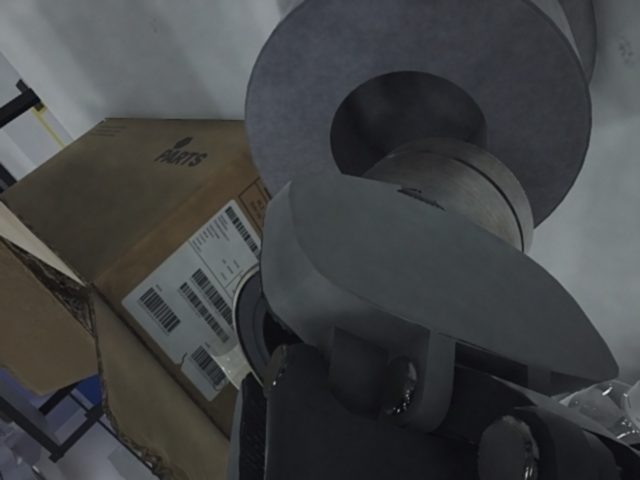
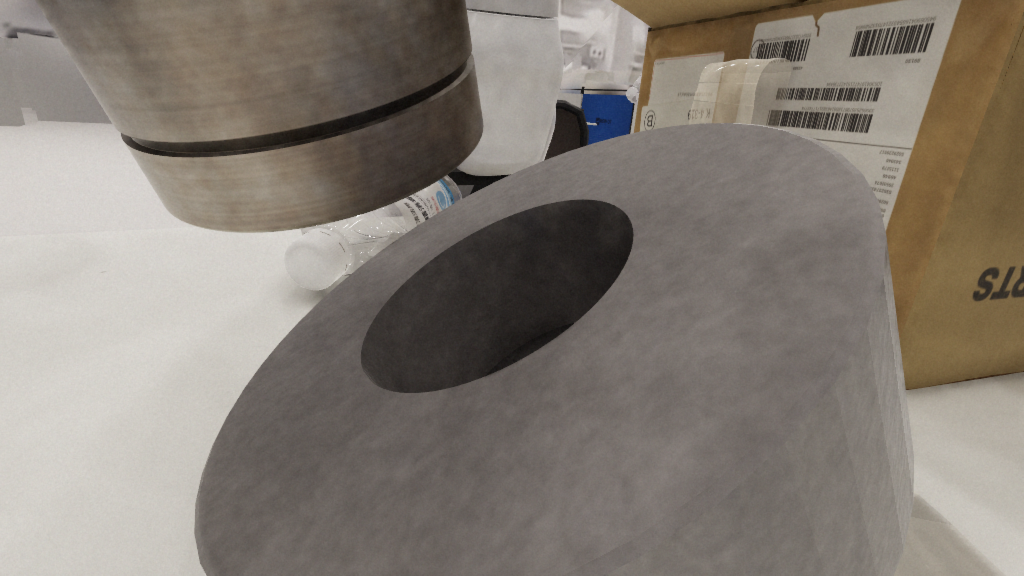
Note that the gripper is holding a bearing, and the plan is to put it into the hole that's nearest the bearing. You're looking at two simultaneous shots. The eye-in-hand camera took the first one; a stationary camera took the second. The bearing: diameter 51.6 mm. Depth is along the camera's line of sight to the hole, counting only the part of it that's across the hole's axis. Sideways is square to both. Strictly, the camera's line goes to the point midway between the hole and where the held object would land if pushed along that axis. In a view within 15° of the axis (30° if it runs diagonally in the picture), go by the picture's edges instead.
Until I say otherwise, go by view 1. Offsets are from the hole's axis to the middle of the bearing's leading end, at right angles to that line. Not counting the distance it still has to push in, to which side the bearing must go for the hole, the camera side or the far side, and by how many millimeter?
To the camera side, 5.1 mm.
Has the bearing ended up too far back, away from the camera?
Yes
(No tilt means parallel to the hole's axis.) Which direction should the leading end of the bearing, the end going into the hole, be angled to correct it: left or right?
left
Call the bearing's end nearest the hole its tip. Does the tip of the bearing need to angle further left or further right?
Further left
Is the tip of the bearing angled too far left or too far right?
Too far right
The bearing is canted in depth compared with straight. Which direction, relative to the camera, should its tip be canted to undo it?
Toward the camera
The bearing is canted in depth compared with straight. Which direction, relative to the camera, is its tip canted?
Away from the camera
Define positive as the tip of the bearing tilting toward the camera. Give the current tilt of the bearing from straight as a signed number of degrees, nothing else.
-9
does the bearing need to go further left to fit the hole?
yes
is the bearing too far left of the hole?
no
